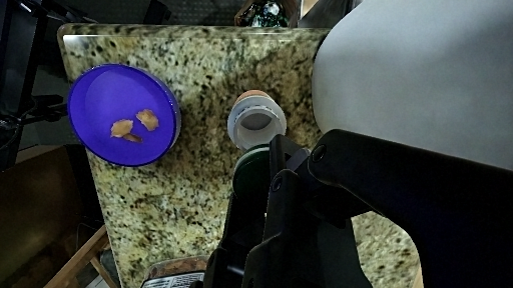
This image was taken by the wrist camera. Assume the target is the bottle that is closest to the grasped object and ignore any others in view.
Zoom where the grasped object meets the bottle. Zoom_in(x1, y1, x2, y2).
zoom_in(200, 90, 350, 240)
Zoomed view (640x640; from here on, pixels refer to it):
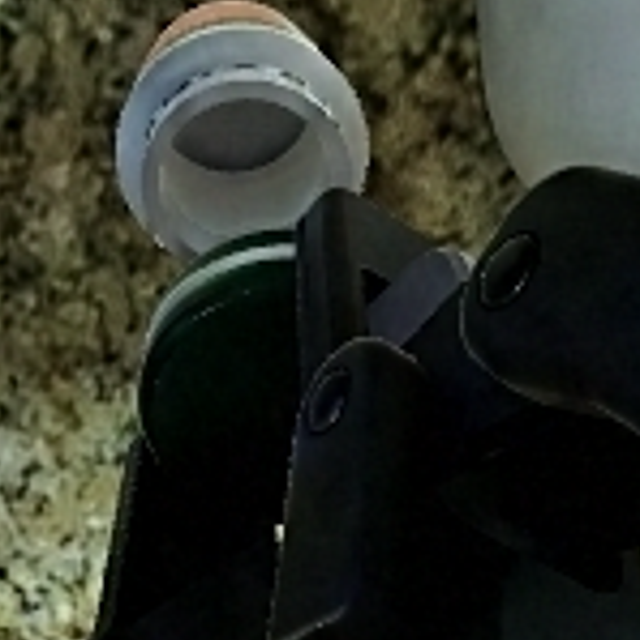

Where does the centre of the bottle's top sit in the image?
(247, 185)

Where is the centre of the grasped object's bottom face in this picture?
(291, 351)

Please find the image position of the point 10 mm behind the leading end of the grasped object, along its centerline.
(292, 398)

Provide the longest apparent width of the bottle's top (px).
212 px

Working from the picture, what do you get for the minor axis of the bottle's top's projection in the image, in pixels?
201 px

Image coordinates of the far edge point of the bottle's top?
(265, 282)

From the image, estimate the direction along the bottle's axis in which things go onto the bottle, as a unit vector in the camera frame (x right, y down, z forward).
[-0.04, -0.32, 0.95]

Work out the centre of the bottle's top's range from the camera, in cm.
15.7 cm

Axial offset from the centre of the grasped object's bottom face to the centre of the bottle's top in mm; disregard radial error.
Can't tell exactly from this far: about 26 to 43 mm. A closer look would help.

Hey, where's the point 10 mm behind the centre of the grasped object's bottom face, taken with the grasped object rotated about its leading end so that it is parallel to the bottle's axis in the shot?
(299, 386)

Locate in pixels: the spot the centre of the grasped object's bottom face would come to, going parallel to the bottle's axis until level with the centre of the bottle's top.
(271, 252)

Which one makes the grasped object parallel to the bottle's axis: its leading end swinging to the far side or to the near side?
far side

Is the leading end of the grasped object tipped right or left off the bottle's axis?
right

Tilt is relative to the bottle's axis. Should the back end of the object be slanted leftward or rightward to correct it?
It should be slanted rightward.

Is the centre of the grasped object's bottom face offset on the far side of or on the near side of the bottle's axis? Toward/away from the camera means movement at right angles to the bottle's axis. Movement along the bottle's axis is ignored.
far side

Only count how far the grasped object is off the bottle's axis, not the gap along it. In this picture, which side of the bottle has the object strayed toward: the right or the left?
It has strayed toward the right.

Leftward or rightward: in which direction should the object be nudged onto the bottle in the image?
Leftward
